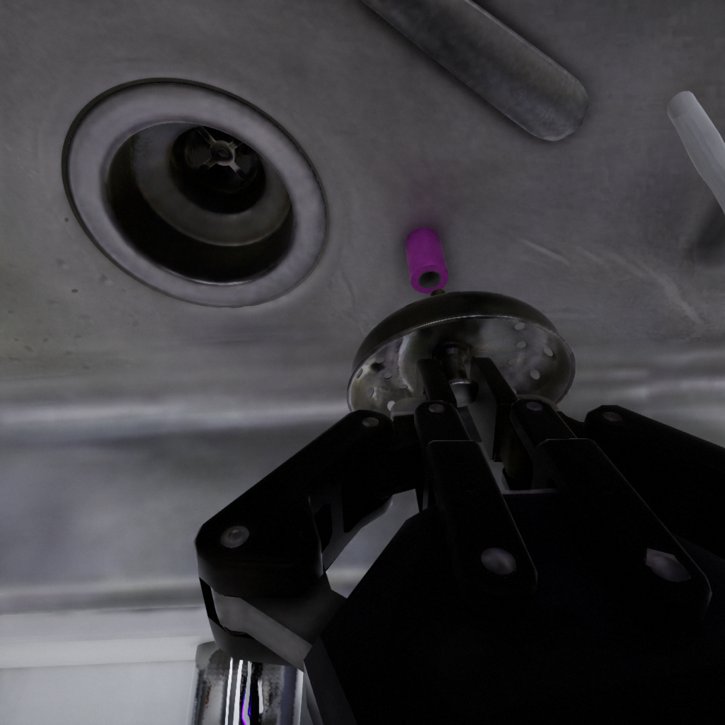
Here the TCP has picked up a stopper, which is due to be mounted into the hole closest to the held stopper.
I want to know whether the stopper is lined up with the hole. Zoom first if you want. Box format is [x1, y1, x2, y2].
[380, 250, 490, 360]
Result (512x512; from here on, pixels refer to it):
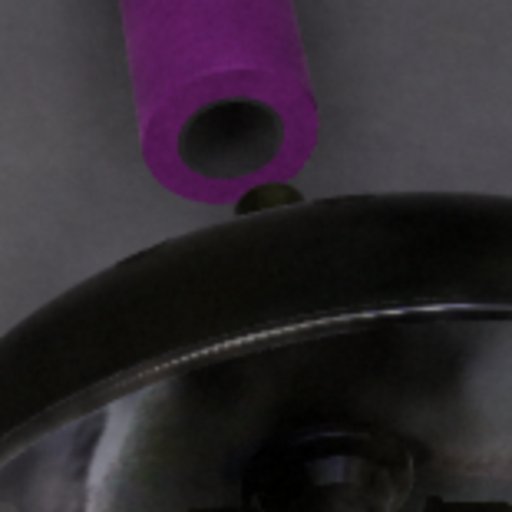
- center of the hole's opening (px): (230, 138)
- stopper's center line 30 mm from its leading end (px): (319, 454)
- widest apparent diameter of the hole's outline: 94 px
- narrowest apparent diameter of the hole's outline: 69 px
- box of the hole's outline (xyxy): [184, 102, 277, 173]
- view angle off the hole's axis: 42°
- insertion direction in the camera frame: [-0.03, -0.78, 0.63]
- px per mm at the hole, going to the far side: 7.8
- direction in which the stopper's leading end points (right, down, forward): [-0.04, -0.78, 0.63]
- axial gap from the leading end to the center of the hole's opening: 13.5 mm
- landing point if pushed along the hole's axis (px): (248, 105)

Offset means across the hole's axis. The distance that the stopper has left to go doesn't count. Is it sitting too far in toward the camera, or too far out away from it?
Too far in toward the camera
